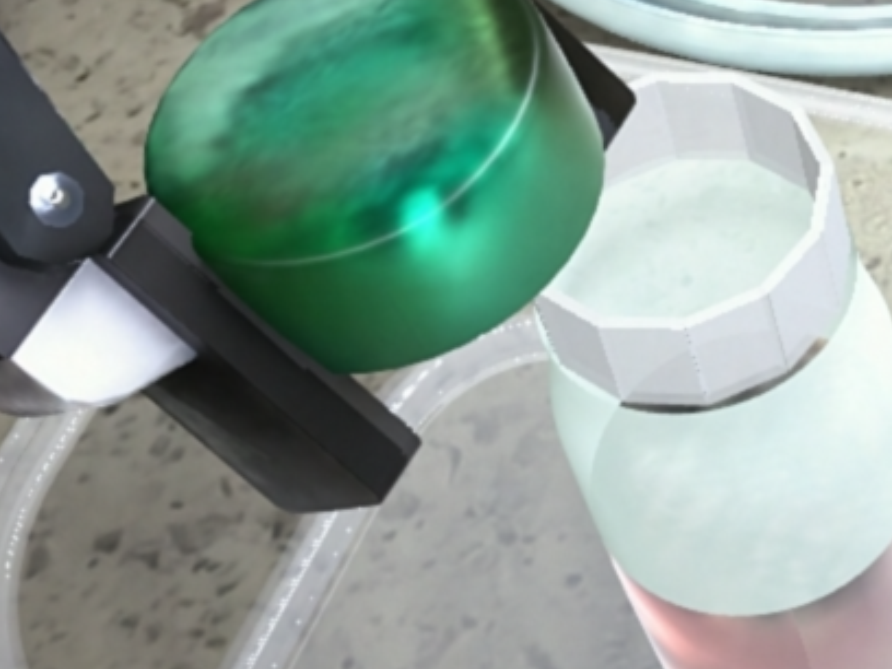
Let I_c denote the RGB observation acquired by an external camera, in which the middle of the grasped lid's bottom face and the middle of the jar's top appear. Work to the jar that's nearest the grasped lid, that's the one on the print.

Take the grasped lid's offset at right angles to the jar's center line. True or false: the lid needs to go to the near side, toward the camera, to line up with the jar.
False
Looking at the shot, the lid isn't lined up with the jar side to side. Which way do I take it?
Right
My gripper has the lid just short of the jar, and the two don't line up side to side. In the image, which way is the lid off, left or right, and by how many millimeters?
Left, 26.0 mm
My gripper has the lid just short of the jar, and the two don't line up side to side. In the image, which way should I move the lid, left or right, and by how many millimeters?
Right, 26.0 mm
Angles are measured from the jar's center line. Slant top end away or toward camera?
toward
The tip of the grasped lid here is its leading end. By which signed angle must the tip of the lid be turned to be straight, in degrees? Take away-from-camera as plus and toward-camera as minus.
+5°
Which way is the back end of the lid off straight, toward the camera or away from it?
Away from the camera, by 5°.
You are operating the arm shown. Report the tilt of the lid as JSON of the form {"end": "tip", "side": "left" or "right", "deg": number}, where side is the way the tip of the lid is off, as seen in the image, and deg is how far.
{"end": "tip", "side": "right", "deg": 6}
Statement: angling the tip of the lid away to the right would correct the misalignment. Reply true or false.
false
